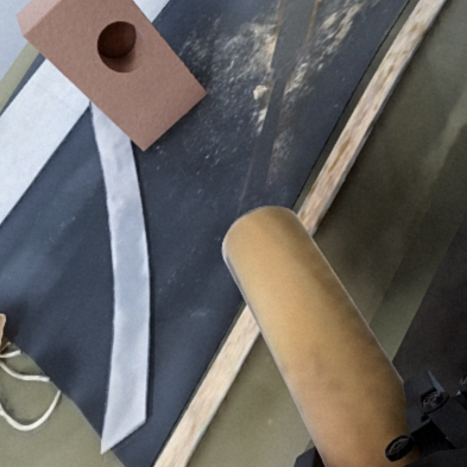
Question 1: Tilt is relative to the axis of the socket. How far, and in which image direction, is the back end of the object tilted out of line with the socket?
2° to the left
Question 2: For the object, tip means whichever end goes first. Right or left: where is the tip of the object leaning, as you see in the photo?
right
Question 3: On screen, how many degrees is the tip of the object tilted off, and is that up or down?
8°, up
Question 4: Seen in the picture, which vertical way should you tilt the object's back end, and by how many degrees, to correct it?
Up, 8°
